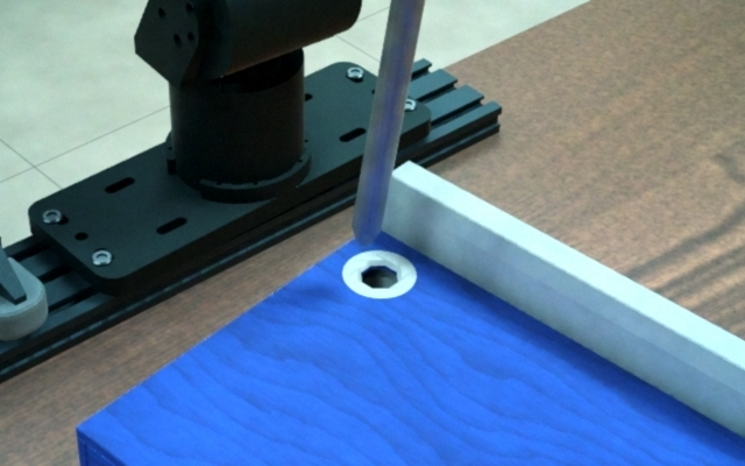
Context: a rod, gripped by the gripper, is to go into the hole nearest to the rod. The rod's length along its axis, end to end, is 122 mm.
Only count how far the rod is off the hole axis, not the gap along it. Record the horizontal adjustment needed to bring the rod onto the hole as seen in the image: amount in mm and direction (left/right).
4 mm right
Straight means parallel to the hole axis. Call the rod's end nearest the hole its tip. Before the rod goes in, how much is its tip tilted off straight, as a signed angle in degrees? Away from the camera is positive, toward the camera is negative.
-3°
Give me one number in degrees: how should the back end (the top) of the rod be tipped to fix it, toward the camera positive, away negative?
+3°
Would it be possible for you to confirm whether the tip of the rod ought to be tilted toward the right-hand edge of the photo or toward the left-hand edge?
It ought to be tilted toward the right-hand edge.
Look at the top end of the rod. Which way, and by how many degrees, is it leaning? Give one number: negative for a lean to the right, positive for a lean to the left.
-6°
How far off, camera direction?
3 mm too close to the camera.
